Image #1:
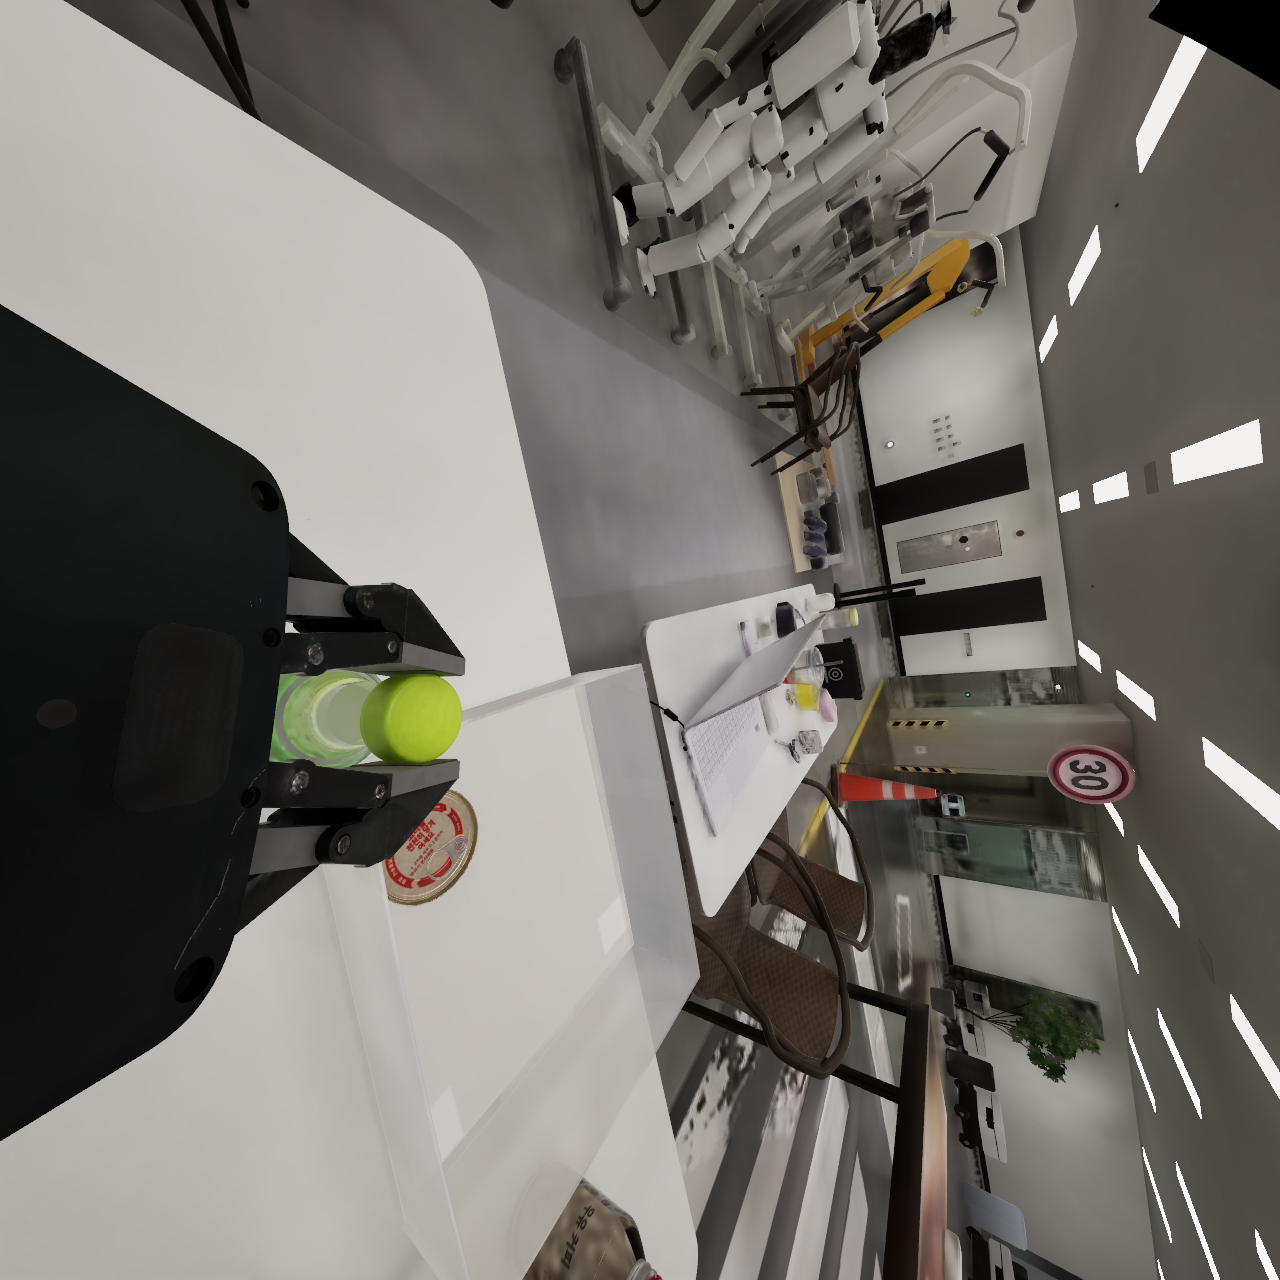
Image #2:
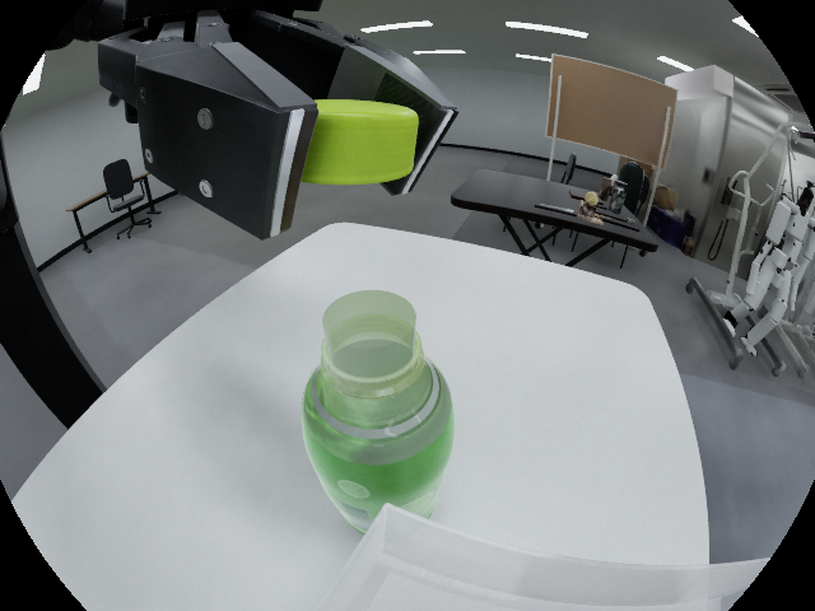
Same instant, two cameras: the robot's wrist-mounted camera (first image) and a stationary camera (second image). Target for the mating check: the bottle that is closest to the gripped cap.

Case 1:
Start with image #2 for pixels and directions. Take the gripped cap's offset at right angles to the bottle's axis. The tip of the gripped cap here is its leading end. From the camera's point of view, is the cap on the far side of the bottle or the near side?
The far side
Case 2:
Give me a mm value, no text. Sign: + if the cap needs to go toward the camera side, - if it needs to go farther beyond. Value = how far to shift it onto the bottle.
1
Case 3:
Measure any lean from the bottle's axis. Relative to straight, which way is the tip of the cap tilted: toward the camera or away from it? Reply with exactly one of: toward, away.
away
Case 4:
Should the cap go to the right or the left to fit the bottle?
It should go to the right.
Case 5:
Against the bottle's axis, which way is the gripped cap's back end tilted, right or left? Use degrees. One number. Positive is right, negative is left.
5
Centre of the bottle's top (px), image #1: [363, 712]
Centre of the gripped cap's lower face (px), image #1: [404, 717]
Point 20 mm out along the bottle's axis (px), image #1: [386, 711]
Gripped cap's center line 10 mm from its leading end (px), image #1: [423, 717]
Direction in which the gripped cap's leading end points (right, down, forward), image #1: [-0.89, 0.09, 0.45]
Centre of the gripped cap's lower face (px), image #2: [342, 160]
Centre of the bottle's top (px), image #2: [369, 315]
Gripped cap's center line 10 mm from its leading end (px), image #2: [344, 115]
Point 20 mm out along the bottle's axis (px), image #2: [364, 248]
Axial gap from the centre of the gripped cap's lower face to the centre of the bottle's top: 41 mm
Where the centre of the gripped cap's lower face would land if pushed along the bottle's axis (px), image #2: [353, 315]
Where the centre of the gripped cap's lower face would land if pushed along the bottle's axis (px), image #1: [354, 719]
